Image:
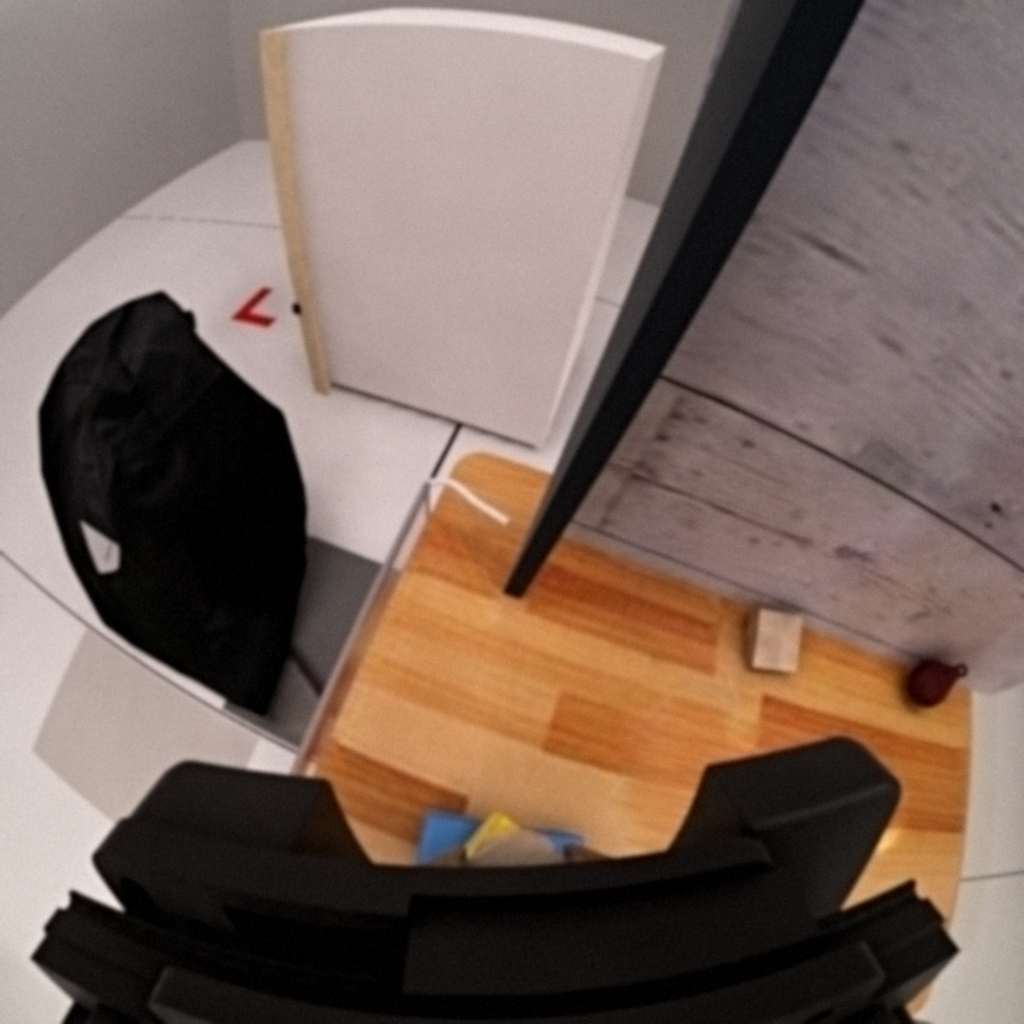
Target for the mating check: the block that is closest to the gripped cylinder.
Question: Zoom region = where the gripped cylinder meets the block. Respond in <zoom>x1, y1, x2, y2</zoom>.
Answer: <zoom>400, 740, 640, 980</zoom>
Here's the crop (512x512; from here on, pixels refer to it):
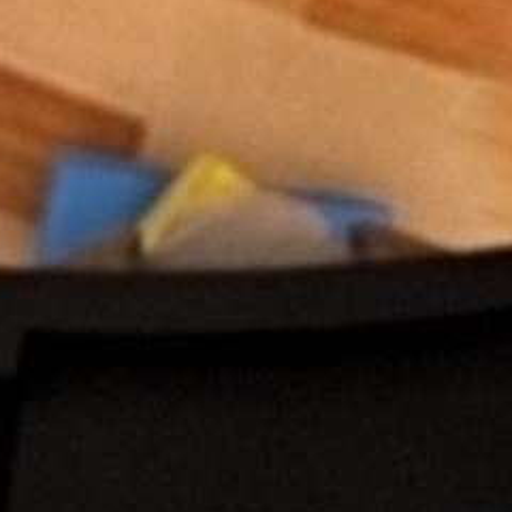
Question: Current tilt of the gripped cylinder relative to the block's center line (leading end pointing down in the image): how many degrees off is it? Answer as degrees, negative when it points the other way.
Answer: +1
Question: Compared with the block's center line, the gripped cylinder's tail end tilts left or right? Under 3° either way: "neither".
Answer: Left
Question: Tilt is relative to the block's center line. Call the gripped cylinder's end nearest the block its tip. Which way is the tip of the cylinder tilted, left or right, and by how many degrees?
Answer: Right, 7 degrees
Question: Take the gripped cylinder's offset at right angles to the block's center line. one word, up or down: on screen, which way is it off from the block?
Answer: up
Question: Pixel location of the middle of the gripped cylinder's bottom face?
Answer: [247, 282]
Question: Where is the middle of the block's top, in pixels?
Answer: [241, 292]
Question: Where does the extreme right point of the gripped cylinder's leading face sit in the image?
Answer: [349, 279]
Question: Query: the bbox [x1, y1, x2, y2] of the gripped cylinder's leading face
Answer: [145, 189, 348, 373]
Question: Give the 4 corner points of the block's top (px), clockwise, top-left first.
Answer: [221, 159], [383, 275], [261, 418], [95, 301]
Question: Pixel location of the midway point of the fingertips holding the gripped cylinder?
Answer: [238, 247]
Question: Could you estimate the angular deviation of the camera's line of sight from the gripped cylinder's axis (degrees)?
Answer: 9°
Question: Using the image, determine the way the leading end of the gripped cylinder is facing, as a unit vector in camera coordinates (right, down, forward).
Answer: [0.00, 0.53, 0.85]
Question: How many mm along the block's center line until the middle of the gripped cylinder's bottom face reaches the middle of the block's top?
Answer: Unclear when looking along the axis: roughly 0 to 13 mm. A look from the side would help.
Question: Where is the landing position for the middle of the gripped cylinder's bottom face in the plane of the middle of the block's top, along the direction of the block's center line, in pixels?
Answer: [241, 275]
